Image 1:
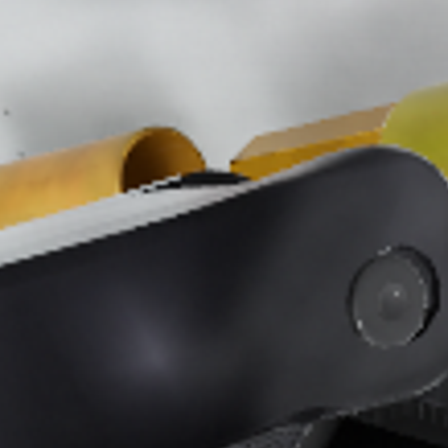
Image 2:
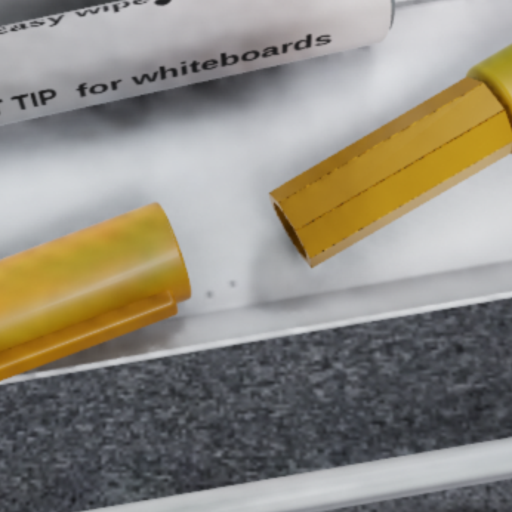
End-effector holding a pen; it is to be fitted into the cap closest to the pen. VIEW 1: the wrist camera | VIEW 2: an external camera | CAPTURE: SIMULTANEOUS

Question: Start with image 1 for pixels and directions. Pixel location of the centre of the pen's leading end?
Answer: (273,187)

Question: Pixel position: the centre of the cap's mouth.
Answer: (165,185)

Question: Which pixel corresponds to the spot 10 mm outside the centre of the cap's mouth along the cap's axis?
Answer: (214,176)

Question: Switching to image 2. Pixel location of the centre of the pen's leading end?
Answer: (290,230)

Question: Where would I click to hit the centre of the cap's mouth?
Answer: (174,249)

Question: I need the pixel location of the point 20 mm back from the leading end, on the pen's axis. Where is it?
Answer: (401,166)

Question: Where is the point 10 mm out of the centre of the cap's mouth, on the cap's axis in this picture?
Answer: (233,228)

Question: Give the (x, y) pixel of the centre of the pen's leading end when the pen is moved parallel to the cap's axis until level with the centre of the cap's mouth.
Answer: (181,269)

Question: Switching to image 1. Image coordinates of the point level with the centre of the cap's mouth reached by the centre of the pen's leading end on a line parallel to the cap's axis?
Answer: (181,203)

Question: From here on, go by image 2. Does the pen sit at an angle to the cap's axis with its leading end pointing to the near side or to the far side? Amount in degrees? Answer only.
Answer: 7.7° to the far side

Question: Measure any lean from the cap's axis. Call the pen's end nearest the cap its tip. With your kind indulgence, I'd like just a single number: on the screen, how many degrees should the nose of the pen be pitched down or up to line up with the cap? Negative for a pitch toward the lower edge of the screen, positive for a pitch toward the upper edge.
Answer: +10.7°

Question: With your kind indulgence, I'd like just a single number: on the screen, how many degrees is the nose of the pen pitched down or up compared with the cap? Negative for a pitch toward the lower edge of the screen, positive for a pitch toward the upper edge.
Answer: -10.7°

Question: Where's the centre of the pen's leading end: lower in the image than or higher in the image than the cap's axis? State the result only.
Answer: Lower

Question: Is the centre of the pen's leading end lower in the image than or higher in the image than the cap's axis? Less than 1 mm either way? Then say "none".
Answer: Lower

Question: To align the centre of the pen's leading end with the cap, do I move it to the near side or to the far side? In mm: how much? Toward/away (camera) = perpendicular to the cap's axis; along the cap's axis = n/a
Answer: 0.8 mm to the far side
